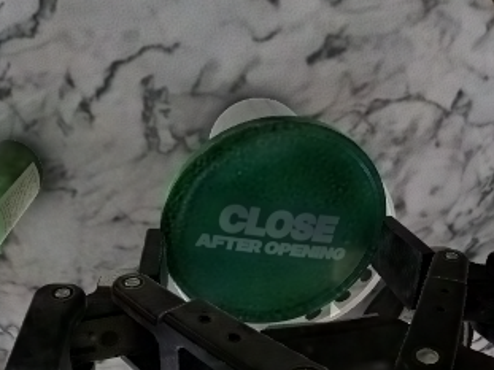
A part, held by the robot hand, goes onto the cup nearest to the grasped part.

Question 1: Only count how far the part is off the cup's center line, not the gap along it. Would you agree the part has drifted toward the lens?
Yes
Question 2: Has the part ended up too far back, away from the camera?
No
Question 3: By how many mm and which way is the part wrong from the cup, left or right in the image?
1.5 mm left
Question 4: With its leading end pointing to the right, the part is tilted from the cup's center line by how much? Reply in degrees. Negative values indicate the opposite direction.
-4
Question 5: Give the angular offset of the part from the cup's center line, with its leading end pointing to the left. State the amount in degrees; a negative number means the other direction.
4
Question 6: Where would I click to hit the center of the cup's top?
(286, 255)
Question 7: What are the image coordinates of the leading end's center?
(275, 227)
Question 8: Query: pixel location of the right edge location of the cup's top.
(397, 221)
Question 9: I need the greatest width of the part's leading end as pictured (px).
226 px
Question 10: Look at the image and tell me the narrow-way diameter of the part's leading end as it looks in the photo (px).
191 px
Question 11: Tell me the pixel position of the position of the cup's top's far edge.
(304, 332)
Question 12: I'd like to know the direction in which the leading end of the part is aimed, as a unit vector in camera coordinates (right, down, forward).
[0.01, -0.32, 0.95]
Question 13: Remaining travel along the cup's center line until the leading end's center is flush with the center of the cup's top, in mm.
4.5 mm
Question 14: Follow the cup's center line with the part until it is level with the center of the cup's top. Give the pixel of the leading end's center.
(273, 220)
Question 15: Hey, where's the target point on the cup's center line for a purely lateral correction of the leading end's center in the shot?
(287, 261)
